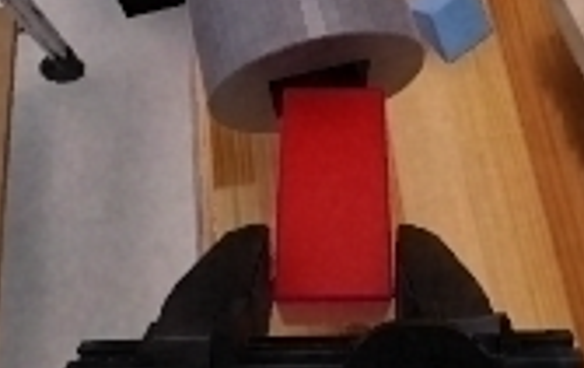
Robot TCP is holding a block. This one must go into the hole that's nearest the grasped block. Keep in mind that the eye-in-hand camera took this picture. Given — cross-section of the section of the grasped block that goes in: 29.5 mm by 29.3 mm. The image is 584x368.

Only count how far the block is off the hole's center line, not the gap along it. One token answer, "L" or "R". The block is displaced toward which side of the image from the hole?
R

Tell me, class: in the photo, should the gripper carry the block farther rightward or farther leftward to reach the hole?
It should carry it farther leftward.

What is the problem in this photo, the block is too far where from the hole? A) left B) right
B

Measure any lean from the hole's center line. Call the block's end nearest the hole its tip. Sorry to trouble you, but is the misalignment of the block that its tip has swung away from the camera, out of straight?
Yes

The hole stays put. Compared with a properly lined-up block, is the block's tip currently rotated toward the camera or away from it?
The tip is rotated 10° away from the camera.

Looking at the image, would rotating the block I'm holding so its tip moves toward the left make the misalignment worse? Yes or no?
No
